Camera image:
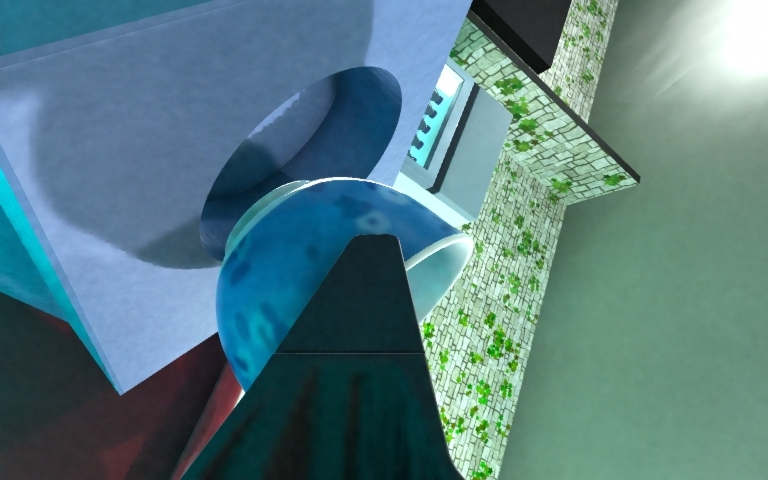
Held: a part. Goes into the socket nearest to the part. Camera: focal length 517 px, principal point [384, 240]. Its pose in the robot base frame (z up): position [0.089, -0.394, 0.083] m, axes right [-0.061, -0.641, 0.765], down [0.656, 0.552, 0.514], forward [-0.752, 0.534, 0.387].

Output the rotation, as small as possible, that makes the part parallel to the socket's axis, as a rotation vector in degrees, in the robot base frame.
[-2, -3, 1]
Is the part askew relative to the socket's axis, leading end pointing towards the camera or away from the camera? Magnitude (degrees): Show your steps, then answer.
If it were straight, the part would be seen about 66° from end-on
It's seen about 63° from end-on
Its rear end leans 66 - 63 = 3° towards the camera, so its leading end points away from the camera
=> 3 deg away
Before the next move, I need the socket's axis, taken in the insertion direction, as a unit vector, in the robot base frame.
[-0.61, 0.18, -0.77]
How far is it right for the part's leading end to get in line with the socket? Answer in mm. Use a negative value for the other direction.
19.3
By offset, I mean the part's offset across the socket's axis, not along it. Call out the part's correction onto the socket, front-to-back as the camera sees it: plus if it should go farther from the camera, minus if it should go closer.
-5.4 mm
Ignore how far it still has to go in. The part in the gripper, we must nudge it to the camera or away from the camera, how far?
To the camera, 5.4 mm.
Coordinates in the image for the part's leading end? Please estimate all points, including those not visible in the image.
[275, 225]
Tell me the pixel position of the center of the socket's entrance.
[310, 174]
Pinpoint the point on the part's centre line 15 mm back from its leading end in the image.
[304, 256]
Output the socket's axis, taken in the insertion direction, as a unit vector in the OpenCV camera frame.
[-0.67, -0.69, 0.25]
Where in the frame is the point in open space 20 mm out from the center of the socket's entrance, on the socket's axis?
[351, 216]
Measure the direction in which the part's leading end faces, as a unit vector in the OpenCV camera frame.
[-0.67, -0.68, 0.31]
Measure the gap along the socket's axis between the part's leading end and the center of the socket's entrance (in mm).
2.6
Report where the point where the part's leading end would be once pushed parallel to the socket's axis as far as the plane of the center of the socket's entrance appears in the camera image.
[270, 219]
